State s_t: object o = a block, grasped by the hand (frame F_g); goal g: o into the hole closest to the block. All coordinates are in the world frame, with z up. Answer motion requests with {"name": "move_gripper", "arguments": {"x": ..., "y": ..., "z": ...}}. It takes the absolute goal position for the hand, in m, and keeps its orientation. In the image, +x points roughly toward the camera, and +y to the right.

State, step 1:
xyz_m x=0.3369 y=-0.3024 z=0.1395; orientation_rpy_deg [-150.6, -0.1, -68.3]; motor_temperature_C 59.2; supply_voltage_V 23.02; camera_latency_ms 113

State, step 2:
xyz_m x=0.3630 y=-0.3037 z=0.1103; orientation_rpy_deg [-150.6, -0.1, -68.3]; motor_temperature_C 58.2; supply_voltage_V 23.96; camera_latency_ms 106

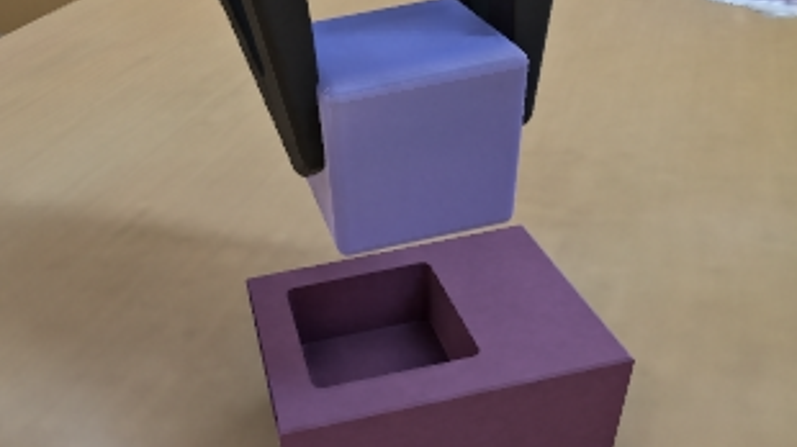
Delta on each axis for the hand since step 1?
x=0.0261 y=-0.0013 z=-0.0292

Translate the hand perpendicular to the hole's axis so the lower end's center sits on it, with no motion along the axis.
{"name": "move_gripper", "arguments": {"x": 0.3612, "y": -0.3095, "z": 0.1103}}
